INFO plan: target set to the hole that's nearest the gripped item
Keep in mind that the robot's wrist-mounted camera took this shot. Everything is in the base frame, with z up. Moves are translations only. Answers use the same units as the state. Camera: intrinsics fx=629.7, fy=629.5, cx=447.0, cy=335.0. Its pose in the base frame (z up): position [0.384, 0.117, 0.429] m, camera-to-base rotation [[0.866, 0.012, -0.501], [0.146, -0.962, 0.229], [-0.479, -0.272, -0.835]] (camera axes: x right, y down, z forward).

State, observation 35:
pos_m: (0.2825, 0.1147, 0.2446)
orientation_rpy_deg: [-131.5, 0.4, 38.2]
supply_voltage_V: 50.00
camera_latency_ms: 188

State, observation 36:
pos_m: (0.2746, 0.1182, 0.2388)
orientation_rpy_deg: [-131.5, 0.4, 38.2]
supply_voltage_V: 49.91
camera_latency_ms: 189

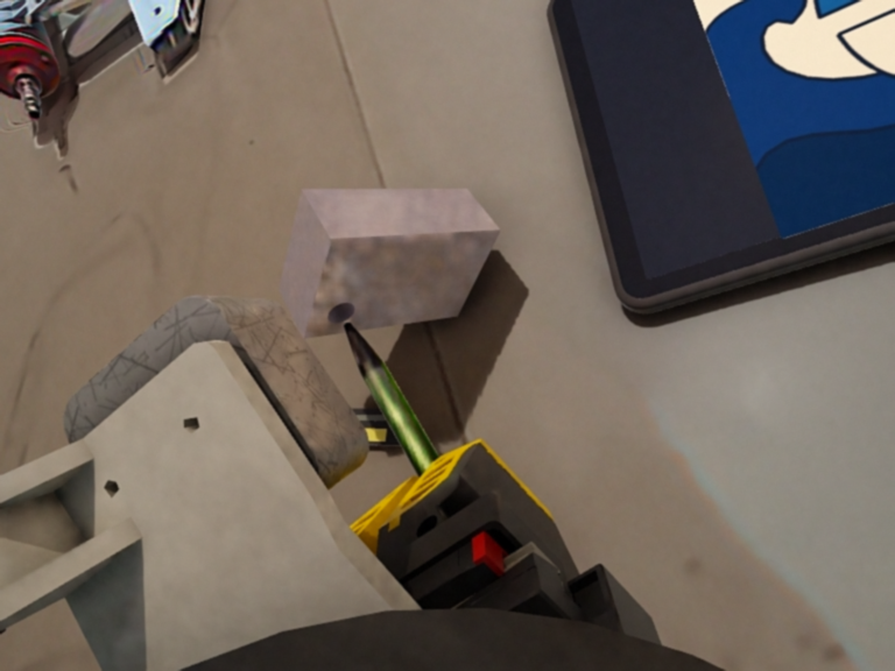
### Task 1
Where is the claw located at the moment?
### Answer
(0.2746, 0.1182, 0.2388)
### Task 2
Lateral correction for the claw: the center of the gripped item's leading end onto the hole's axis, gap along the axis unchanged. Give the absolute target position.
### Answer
(0.2748, 0.1184, 0.2389)
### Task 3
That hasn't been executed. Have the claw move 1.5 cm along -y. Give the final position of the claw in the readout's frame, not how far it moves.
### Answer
(0.2746, 0.1032, 0.2388)
